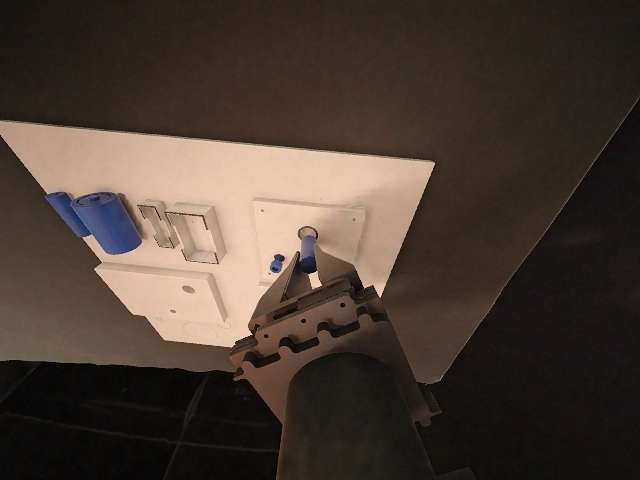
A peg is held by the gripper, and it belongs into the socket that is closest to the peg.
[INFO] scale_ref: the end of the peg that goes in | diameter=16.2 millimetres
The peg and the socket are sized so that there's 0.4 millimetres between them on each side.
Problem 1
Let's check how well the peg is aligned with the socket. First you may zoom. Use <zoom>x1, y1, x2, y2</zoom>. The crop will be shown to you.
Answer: <zoom>260, 190, 360, 290</zoom>
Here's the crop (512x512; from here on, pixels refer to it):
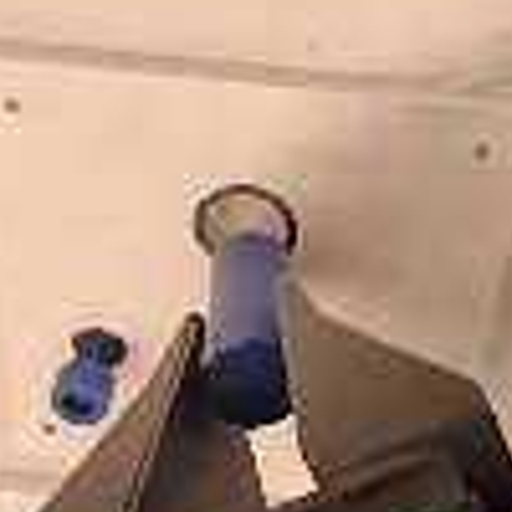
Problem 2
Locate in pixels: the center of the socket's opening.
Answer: [244, 229]
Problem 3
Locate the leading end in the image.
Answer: [250, 267]
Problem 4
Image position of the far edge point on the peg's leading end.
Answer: [244, 303]
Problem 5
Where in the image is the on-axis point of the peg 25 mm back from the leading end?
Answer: [252, 320]
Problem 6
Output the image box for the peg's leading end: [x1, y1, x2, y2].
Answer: [211, 230, 290, 303]
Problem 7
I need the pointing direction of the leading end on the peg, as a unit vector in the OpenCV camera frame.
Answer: [-0.06, -0.37, 0.93]
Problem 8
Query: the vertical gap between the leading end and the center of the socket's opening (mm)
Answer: 5.9
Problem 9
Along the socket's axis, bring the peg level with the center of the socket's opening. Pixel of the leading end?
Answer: [253, 250]
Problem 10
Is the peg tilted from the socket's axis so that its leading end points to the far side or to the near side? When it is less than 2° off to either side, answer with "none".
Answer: far side
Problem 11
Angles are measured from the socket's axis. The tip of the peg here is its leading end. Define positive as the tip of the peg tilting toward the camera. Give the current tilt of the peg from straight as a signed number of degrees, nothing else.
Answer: -16
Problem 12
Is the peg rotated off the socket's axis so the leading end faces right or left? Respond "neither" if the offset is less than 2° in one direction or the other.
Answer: left
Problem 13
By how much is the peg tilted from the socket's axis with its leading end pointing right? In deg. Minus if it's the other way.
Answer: -4
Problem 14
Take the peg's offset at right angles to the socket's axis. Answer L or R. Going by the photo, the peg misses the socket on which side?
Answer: R
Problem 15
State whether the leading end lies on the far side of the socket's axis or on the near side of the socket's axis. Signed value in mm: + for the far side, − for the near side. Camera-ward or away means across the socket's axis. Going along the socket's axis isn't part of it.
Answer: 5.0
